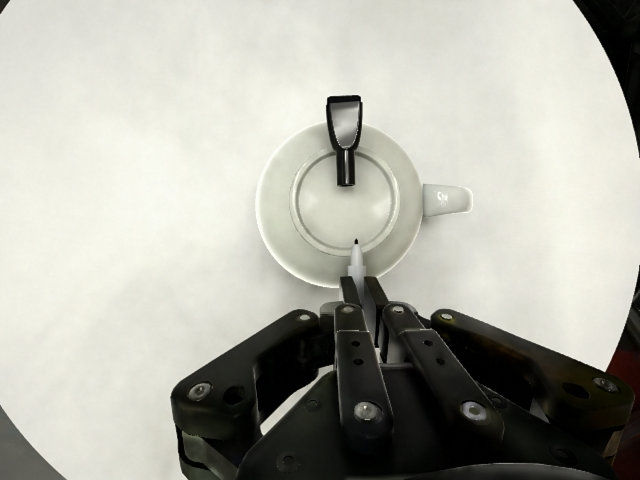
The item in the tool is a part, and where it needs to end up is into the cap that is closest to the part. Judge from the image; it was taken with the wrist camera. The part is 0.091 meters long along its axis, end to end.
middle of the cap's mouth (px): (346, 185)
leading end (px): (356, 237)
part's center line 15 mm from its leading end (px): (356, 263)
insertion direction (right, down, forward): [-0.04, -1.00, -0.05]
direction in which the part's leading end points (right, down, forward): [0.00, -1.00, 0.10]
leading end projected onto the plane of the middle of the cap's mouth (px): (354, 186)
